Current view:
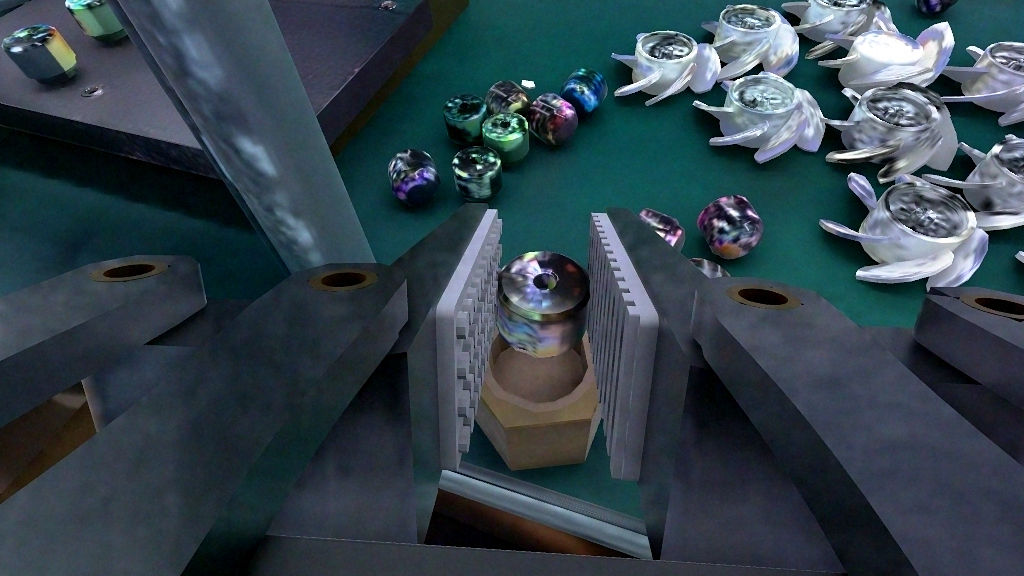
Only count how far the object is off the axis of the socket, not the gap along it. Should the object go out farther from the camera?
Yes
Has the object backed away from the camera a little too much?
No
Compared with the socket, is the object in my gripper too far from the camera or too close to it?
It's too close to the camera.
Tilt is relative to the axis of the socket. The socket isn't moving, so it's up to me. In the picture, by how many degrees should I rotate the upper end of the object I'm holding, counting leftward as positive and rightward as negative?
4°
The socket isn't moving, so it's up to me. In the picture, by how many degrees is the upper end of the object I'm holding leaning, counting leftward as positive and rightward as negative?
-4°
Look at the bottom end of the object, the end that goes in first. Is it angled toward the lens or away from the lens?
toward
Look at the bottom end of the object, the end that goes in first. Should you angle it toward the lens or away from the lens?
away
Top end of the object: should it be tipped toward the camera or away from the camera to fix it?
toward
